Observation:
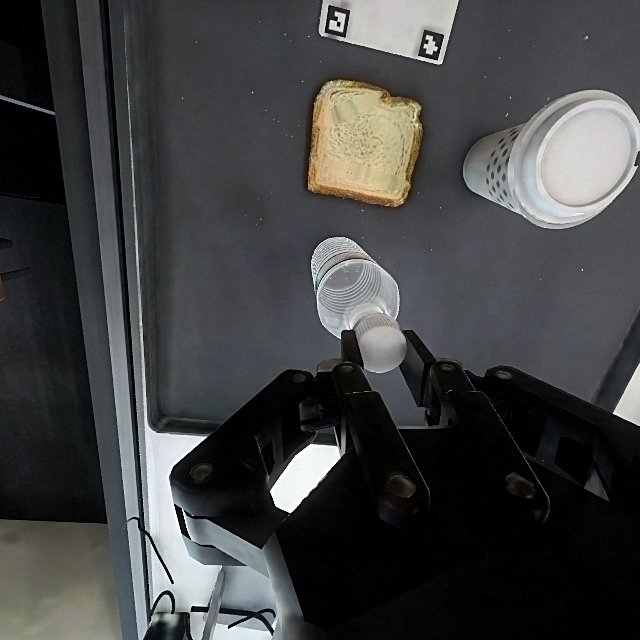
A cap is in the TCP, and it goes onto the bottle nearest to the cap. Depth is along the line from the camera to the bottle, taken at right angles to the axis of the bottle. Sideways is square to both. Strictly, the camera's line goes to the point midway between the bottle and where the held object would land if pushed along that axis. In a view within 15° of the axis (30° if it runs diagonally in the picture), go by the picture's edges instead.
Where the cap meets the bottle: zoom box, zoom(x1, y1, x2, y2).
zoom(280, 270, 400, 390)
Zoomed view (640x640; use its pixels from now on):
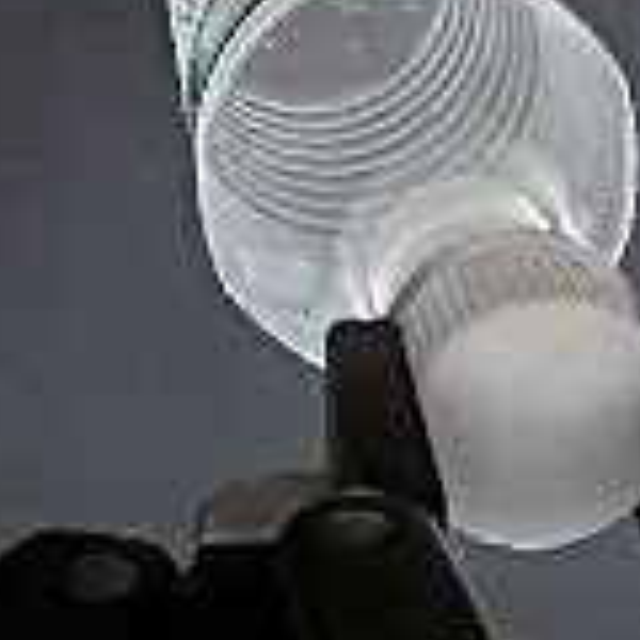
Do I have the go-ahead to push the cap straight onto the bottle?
No. Move the cap 5 mm away from the camera. Then guide it straight on.
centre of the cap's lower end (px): (508, 356)
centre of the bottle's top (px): (482, 308)
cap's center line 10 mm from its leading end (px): (528, 399)
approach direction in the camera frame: [-0.05, -0.37, 0.93]
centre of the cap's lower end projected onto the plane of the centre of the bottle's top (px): (468, 274)
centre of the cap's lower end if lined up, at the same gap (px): (523, 394)
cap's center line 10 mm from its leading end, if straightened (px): (530, 401)
